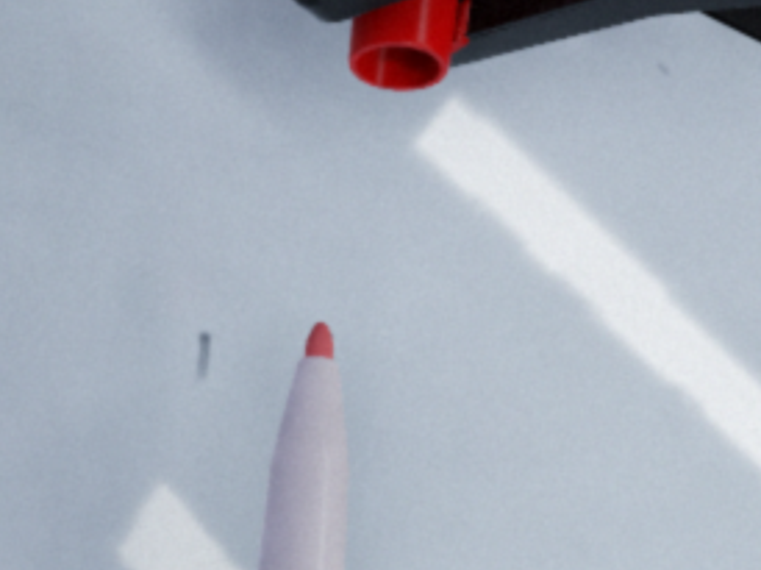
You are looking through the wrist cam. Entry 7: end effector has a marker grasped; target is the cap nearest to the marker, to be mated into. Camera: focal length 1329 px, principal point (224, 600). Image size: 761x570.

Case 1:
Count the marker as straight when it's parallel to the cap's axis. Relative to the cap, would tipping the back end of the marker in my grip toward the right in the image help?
No
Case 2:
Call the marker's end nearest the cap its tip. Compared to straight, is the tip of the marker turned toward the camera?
No
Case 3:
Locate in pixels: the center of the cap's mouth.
(398, 67)
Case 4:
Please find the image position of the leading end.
(321, 323)
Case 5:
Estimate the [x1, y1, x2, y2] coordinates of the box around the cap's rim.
[356, 45, 440, 87]
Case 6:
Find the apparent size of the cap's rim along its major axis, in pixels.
85 px
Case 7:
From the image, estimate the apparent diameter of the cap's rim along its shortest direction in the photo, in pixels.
41 px
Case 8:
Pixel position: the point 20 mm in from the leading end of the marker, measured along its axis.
(305, 514)
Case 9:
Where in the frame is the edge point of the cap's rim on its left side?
(355, 63)
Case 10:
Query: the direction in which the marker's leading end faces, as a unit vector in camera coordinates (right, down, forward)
[0.09, -0.99, 0.13]
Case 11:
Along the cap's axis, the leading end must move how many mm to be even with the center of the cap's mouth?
28 mm
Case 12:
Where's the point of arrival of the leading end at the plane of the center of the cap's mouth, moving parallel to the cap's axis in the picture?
(350, 64)
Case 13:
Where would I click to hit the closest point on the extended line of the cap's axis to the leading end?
(369, 327)
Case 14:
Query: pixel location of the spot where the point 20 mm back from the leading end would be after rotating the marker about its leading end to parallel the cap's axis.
(300, 515)
